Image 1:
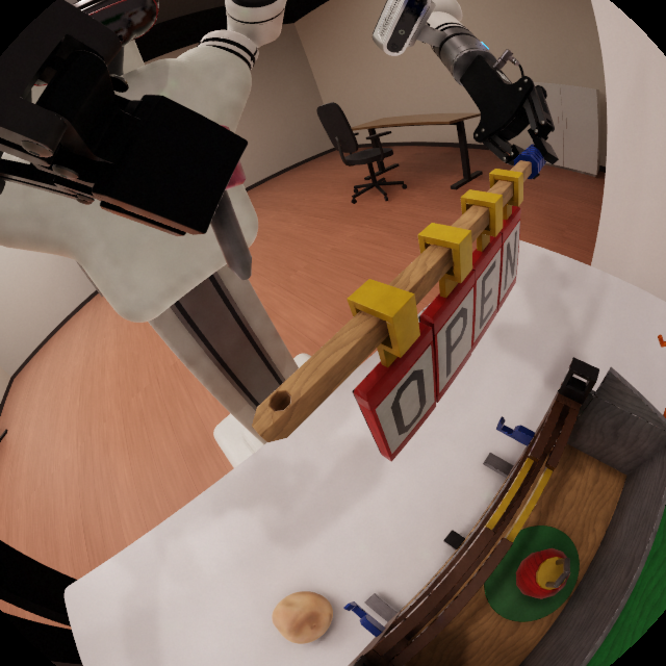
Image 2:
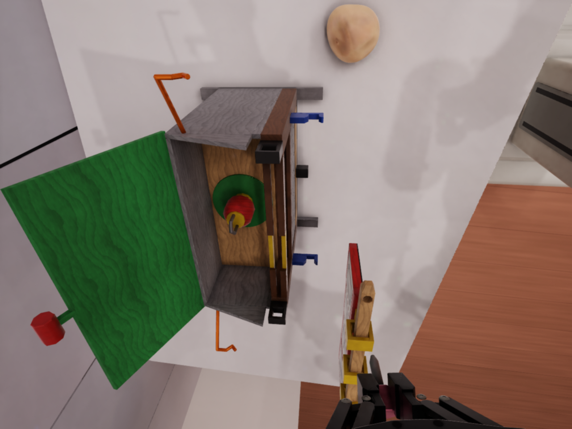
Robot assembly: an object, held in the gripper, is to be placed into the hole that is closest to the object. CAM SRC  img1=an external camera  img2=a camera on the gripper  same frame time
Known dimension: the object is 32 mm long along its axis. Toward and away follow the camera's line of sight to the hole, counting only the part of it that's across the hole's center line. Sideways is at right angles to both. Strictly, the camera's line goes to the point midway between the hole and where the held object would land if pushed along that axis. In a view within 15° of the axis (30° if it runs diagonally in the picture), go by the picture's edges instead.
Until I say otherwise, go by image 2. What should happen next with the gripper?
Tilt the object's tail end 5 deg to the left and 9 deg toward the viewer, pivoting on its leading end. Move the object 1.8 mm to the right and 9.3 mm toward the viewer. Then slide it straight in.
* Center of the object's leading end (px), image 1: [246, 278]
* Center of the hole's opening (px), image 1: [280, 400]
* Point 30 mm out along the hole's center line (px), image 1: [224, 324]
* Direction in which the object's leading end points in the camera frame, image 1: [0.26, 0.81, 0.53]
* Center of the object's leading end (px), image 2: [372, 355]
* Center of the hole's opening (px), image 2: [367, 299]
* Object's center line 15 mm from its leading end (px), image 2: [378, 381]
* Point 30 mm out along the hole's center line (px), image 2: [373, 337]
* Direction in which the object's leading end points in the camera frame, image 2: [-0.02, -0.66, 0.75]
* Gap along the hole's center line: 35.3 mm
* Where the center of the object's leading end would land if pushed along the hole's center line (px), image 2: [366, 309]
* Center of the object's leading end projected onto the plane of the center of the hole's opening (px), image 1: [304, 378]
